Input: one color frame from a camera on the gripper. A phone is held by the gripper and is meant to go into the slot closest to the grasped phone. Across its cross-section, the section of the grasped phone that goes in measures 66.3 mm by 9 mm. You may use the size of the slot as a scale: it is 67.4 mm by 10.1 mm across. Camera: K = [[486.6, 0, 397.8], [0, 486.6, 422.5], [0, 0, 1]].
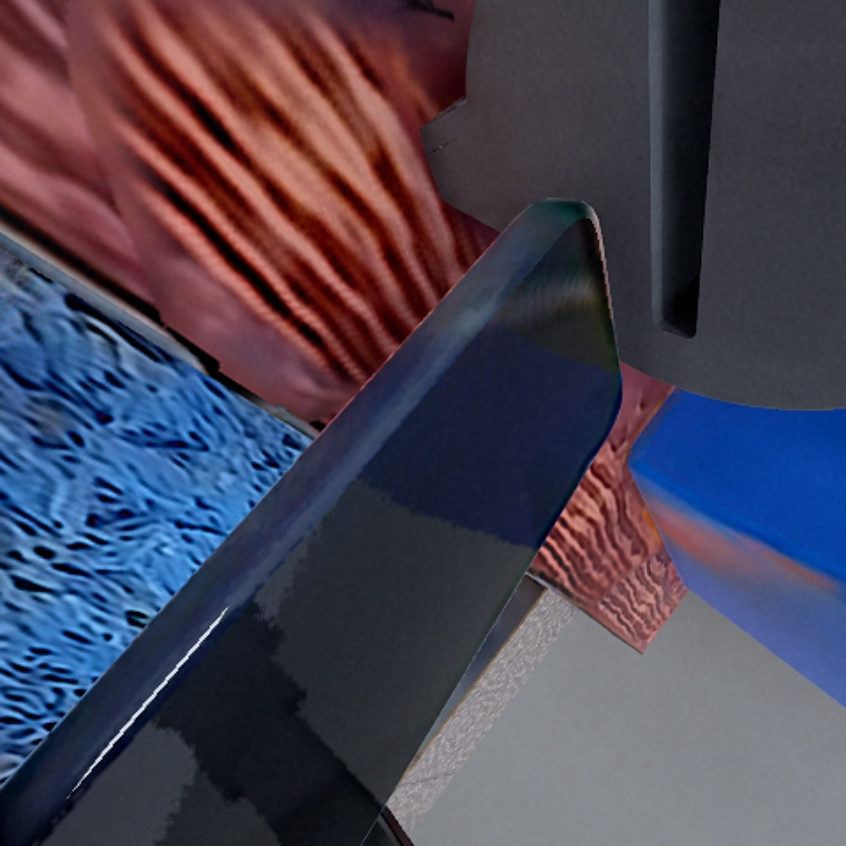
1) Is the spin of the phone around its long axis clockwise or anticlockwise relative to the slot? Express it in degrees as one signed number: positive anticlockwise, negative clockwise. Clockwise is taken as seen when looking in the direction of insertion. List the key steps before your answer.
Across its leading end, its midline runs from [578, 308] to [616, 316]
Matched to the slot, that would run from [578, 309] to [616, 316]
So it's rolled about 1° clockwise
Final answer: -1

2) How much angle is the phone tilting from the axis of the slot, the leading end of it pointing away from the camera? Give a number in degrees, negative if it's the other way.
1

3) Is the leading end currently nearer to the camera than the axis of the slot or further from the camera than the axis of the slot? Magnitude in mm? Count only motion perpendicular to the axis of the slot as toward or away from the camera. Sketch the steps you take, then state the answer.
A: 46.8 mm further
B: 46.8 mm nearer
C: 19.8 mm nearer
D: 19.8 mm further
Leading end at [596, 312], slot at [677, 192]
Gap along the axis ≈ 14.0 mm
Pushed straight in, it lands at [638, 272]
Its miss has a component of 84.5 px further from the camera
Scale that way ≈ 4.26 px/mm
Offset = 84.5 / 4.26 = 19.8 mm
Final answer: D

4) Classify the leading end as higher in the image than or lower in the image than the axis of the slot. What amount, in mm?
6.2 mm lower

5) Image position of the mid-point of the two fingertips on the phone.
[202, 838]

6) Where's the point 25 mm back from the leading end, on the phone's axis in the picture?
[534, 402]

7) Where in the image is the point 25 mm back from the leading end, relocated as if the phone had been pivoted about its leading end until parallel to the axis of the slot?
[516, 389]
